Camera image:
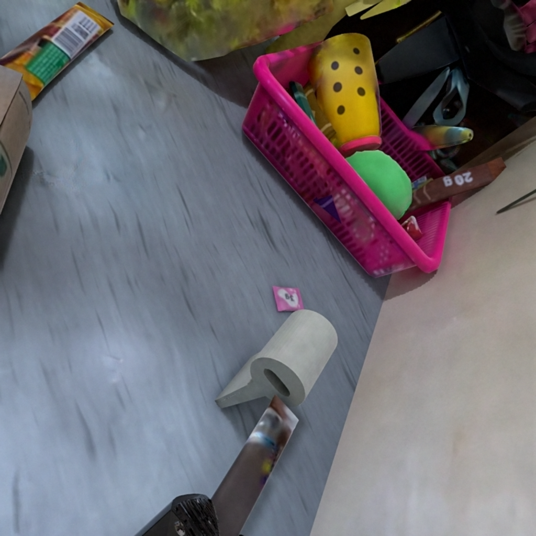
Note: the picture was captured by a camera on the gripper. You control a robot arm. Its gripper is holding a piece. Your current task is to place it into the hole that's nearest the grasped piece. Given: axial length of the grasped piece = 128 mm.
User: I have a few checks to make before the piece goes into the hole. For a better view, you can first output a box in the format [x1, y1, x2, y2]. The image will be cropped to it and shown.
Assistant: [170, 316, 390, 536]
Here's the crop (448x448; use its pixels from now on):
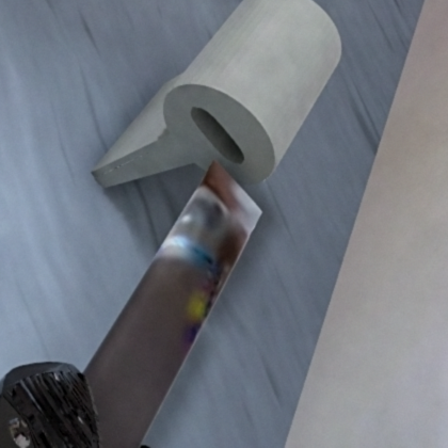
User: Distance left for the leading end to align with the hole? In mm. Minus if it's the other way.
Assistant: 13
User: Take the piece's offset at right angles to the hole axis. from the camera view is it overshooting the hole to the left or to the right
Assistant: to the right
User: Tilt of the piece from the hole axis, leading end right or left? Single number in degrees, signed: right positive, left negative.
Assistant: -2
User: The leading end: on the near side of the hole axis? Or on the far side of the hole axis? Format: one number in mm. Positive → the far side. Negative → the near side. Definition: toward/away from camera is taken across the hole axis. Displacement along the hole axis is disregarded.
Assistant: 9
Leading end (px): (238, 185)
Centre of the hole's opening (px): (217, 135)
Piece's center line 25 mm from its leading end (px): (199, 253)
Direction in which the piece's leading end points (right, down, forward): [0.47, -0.48, 0.74]
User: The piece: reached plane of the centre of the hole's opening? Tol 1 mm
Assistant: No
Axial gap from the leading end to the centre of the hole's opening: 3 mm
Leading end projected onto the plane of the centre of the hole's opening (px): (243, 177)
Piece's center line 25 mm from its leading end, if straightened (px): (196, 251)
